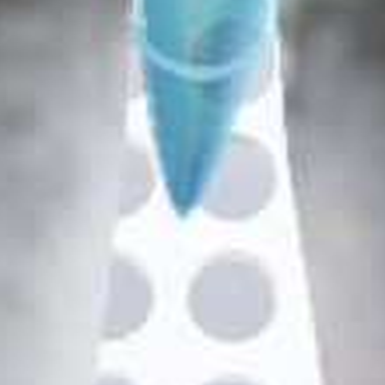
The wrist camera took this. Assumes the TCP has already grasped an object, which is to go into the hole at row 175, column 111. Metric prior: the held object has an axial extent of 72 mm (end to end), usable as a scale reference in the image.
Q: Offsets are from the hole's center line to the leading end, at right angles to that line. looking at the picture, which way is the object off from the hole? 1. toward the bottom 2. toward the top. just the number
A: 1
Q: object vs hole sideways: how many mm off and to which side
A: 6.3 mm, right
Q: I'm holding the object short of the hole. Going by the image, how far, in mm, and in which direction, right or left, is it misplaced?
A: 6.3 mm, right
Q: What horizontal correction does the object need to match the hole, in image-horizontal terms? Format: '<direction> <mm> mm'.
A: left 6.3 mm
